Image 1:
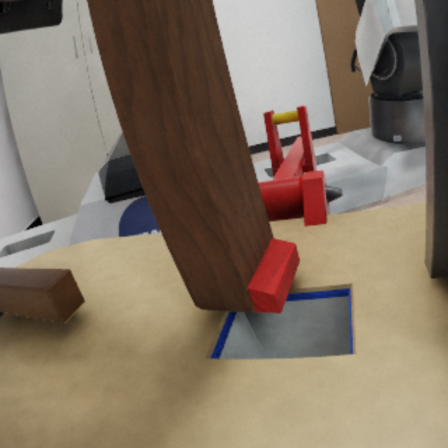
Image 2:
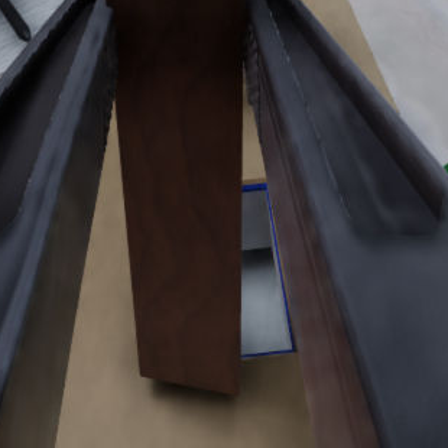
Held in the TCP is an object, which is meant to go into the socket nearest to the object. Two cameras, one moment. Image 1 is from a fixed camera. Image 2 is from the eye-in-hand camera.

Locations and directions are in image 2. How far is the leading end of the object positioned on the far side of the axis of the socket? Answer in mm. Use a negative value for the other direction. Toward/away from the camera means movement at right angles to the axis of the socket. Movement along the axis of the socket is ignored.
-8
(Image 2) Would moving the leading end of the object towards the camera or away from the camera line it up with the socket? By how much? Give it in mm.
away, 8 mm
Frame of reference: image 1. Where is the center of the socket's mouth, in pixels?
(284, 320)
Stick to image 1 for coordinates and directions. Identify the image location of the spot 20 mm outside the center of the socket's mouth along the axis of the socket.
(265, 245)
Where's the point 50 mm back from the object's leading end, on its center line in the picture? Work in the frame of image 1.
(189, 91)
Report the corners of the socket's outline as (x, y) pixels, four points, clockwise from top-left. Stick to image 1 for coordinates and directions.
(233, 293), (351, 284), (354, 353), (206, 357)
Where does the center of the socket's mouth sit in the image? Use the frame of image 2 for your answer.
(234, 259)
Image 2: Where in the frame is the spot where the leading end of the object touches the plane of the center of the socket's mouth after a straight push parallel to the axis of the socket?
(195, 320)
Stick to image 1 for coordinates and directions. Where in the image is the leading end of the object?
(251, 285)
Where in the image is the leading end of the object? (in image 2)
(193, 311)
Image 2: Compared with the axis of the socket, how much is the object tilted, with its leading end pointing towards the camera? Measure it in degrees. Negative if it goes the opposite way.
-2.4
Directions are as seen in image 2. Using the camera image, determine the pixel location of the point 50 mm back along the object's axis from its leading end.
(188, 166)
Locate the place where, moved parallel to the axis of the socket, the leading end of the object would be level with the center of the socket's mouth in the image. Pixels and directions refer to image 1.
(254, 294)
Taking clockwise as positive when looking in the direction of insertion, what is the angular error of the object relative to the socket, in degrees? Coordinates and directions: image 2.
8.2°
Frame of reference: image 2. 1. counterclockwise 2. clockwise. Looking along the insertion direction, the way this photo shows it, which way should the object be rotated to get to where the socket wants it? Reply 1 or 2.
1
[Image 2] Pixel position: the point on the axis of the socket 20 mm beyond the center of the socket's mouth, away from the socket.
(226, 205)
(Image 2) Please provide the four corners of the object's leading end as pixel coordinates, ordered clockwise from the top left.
(157, 241), (238, 254), (239, 399), (141, 379)
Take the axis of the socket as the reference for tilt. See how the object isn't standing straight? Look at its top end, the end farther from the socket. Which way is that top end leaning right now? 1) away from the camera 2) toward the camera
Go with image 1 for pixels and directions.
2
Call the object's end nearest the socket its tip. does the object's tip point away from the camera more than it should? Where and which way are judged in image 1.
yes
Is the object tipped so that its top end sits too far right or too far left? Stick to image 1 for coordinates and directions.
left
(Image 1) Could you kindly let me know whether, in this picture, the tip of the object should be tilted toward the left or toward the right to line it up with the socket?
The tip should be tilted toward the left.
